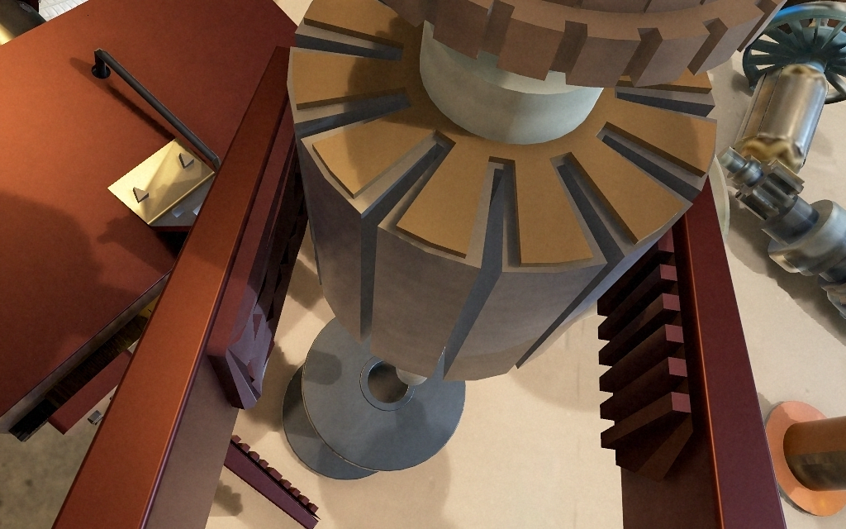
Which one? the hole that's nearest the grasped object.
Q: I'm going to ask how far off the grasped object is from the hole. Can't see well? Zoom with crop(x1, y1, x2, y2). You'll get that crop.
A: crop(330, 340, 460, 470)
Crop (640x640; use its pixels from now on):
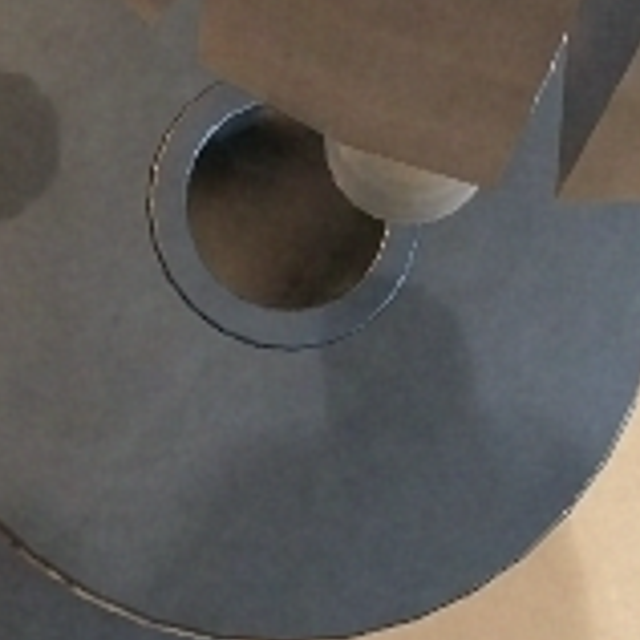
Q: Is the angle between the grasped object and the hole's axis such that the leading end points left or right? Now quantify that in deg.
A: 12.6° right
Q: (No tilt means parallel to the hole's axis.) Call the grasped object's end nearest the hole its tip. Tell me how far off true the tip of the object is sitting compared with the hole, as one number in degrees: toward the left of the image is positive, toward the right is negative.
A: -12.6°
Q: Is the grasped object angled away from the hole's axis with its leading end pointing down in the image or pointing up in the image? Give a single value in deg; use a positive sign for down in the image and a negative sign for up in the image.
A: 2.1
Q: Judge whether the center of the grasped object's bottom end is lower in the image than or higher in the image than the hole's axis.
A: lower
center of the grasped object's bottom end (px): [406, 146]
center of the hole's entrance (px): [287, 204]
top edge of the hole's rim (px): [290, 102]
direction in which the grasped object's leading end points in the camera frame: [-0.10, 0.42, 0.90]
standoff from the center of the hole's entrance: 21.9 mm
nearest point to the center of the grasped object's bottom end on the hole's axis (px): [383, 133]
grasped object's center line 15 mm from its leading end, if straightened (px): [487, 88]
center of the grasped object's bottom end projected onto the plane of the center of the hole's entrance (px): [308, 215]
